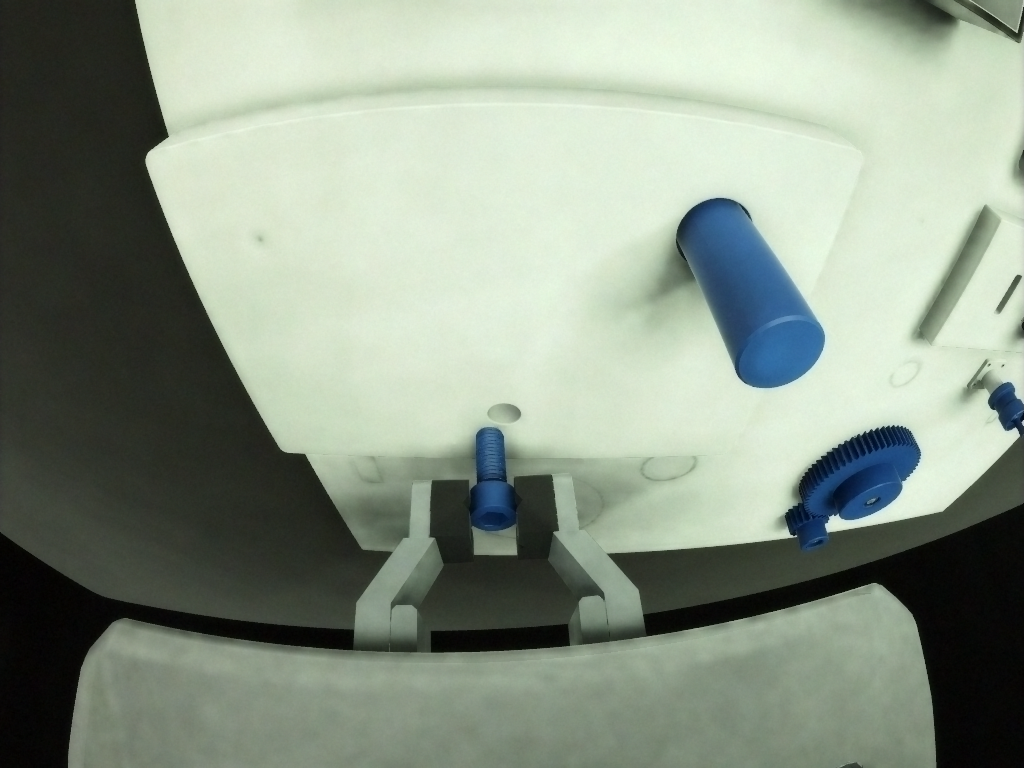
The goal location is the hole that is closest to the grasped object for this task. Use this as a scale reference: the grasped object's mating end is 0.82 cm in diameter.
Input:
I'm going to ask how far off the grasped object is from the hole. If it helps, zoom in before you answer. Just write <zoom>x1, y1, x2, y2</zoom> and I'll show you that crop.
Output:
<zoom>380, 360, 570, 550</zoom>
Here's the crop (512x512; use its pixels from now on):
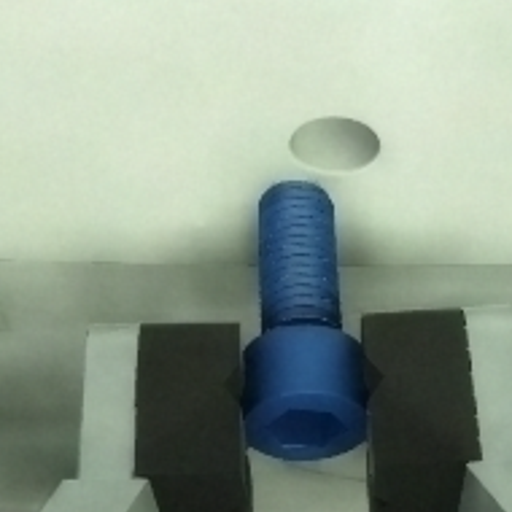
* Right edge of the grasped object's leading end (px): [334, 204]

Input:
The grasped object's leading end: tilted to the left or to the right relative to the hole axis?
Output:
Left

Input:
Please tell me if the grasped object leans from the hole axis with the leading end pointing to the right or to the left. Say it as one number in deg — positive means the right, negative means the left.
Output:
-4
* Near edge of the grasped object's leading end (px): [296, 179]
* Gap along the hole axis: 1.1 mm
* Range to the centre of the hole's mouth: 13.7 cm
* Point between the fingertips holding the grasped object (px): [302, 333]
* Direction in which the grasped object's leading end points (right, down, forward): [-0.07, -0.68, 0.73]
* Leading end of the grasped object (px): [296, 205]
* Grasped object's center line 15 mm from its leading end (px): [302, 318]
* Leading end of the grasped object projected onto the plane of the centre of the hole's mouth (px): [296, 196]
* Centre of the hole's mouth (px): [334, 147]

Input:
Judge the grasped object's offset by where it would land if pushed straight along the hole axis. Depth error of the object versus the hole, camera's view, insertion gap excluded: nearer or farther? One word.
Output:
farther

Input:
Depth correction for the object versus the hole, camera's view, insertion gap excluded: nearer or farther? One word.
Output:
nearer

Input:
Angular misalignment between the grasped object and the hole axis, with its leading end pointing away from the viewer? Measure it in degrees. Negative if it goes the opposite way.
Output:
+5

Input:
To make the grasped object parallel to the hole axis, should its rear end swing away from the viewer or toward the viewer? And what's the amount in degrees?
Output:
Away, 5°
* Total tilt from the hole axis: 6°
